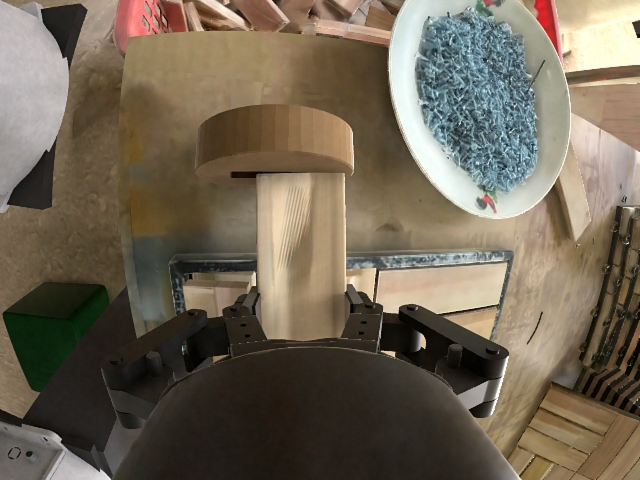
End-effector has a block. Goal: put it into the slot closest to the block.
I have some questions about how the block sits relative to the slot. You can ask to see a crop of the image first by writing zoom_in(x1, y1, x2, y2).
zoom_in(190, 150, 490, 450)
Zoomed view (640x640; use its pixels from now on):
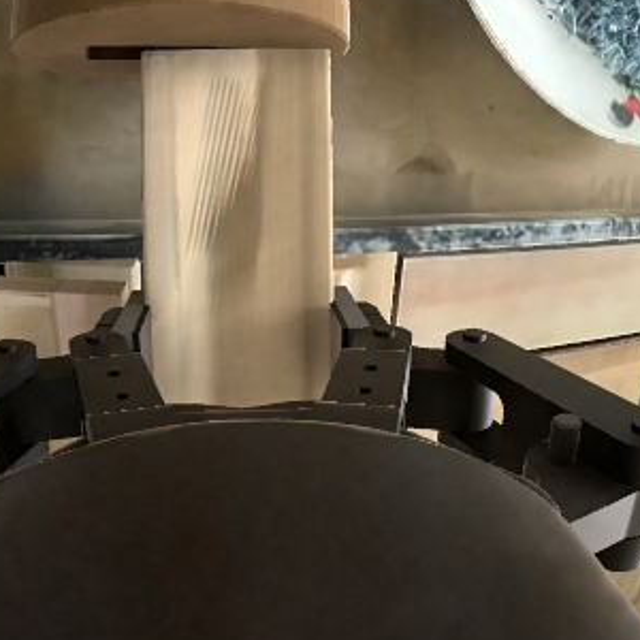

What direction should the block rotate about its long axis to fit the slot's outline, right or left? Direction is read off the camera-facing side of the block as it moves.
Right

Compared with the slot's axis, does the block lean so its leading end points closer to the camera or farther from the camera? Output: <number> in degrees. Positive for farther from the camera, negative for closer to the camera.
-2

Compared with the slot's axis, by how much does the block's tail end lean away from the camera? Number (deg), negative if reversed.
2

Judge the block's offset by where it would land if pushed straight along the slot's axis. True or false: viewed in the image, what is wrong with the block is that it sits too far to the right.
True

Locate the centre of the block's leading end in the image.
[235, 53]

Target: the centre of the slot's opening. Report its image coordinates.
[179, 53]

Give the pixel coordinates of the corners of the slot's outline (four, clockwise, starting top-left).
[82, 45], [279, 48], [267, 61], [86, 59]

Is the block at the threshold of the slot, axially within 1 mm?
Yes

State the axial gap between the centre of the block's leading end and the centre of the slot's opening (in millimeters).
0.2 mm

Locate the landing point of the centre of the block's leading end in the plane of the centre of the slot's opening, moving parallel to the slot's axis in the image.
[235, 52]

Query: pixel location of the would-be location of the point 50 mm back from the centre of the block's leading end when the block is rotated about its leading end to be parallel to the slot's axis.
[237, 250]

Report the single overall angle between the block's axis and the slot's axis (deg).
2°
